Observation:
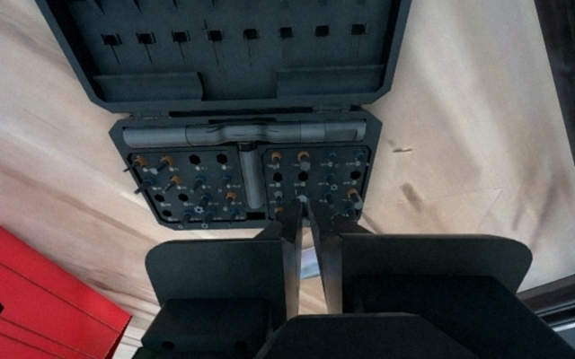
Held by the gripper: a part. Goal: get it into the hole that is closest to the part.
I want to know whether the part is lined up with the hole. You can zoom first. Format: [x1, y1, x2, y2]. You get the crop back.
[250, 140, 350, 240]
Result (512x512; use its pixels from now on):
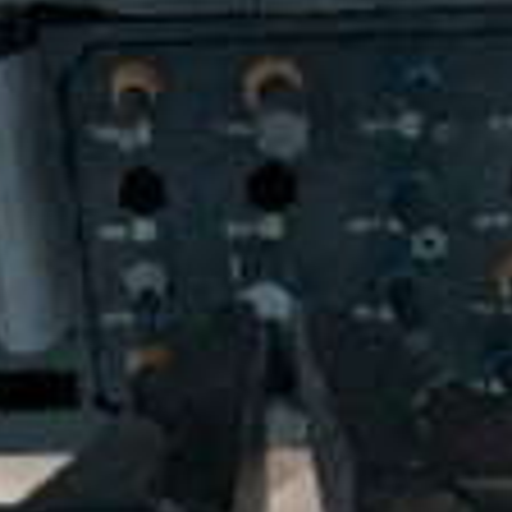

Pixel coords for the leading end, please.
[258, 254]

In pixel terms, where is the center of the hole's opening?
[272, 187]

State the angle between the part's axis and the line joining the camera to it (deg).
38°

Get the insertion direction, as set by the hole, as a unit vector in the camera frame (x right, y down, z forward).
[0.00, -0.51, 0.86]

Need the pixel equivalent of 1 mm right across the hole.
7.4

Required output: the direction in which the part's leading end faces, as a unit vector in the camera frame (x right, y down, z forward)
[-0.02, -0.57, 0.82]

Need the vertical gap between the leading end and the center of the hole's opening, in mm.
8.7 mm

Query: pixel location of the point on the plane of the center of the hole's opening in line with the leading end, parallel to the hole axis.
[254, 219]

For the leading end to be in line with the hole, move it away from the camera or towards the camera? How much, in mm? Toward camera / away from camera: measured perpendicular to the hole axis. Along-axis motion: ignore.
Towards, 4.6 mm

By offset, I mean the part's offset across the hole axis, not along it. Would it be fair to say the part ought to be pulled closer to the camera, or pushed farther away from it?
pulled

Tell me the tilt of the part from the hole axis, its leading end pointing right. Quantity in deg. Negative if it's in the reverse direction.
0

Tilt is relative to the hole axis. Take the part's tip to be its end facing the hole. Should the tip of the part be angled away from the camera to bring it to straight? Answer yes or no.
yes

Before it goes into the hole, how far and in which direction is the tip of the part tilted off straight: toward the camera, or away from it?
4° toward the camera

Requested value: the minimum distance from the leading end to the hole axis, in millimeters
5.5 mm
